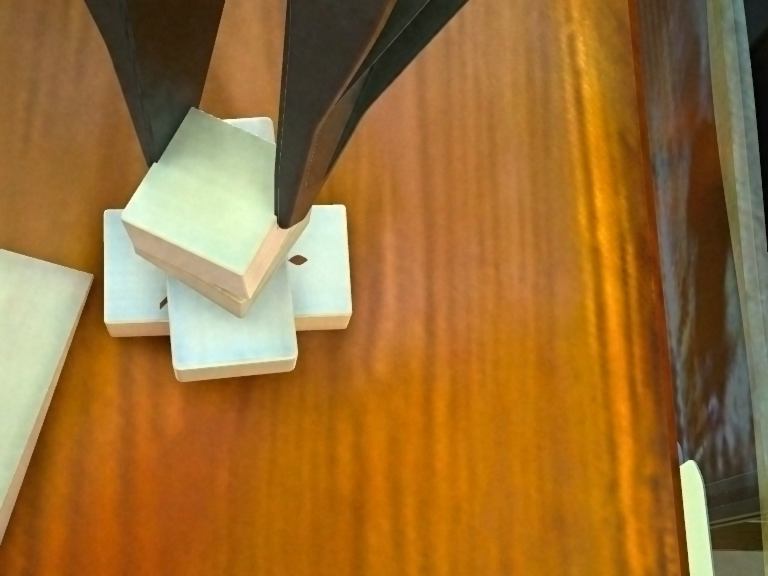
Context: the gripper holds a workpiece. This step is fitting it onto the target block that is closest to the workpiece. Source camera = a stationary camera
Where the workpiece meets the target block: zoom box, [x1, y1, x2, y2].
[30, 10, 370, 350]
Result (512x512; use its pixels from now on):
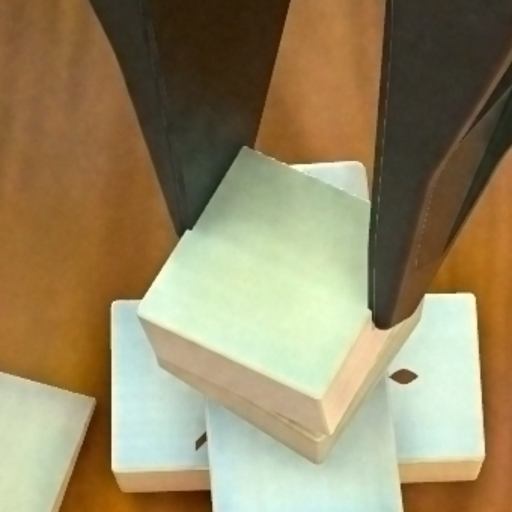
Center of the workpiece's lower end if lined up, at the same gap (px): (289, 292)
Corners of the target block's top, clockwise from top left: (259, 177), (431, 282), (322, 444), (145, 335)
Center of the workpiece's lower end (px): (291, 312)
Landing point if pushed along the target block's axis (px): (291, 327)
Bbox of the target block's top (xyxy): [145, 177, 431, 444]
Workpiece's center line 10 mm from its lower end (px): (283, 282)

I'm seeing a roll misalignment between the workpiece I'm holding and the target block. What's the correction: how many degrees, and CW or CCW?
4° CW

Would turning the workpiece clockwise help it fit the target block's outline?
Yes.

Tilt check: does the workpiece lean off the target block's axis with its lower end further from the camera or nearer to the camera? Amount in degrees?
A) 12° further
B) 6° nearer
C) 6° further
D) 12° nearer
B

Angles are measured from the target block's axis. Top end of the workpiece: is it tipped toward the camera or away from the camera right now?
away
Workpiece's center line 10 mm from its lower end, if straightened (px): (290, 288)

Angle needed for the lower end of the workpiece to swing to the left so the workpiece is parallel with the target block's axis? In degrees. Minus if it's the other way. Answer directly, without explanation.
+6

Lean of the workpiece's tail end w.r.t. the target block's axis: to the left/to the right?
Left

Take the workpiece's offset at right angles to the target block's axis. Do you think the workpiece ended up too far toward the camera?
Yes

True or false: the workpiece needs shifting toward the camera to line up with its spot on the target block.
False
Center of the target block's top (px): (290, 308)
